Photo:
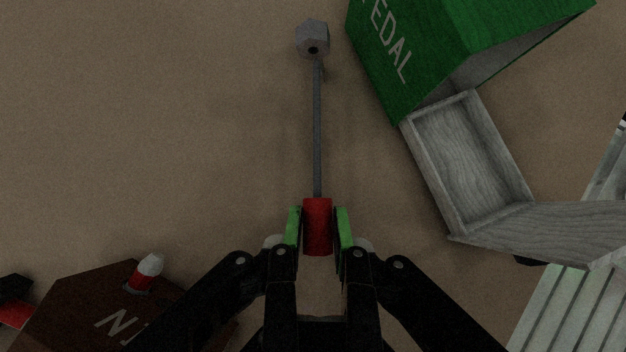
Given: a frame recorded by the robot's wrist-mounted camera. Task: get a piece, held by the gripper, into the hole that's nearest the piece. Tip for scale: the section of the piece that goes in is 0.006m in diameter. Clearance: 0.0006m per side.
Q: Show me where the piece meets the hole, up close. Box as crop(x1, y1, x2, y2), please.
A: crop(270, 10, 370, 110)
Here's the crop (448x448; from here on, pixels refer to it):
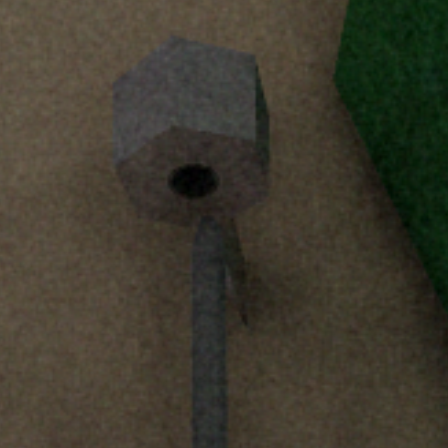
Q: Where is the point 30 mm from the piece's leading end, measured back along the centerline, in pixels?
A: (209, 382)
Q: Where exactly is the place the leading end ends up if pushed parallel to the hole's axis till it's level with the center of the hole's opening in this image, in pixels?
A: (207, 202)
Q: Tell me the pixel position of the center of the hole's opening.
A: (193, 181)
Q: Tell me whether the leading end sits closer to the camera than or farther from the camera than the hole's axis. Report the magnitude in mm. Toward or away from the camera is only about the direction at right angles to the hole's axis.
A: Farther, 5.3 mm
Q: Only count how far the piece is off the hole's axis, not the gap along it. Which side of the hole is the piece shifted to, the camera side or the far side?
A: The far side, 5.3 mm.
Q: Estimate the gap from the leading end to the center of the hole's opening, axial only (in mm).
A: 3.0 mm
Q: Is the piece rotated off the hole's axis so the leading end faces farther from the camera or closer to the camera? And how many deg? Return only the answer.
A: 0°
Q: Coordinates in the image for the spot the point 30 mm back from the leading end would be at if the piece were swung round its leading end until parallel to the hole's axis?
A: (209, 383)
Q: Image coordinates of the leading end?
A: (207, 218)
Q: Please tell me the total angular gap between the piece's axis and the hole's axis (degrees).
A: 1°
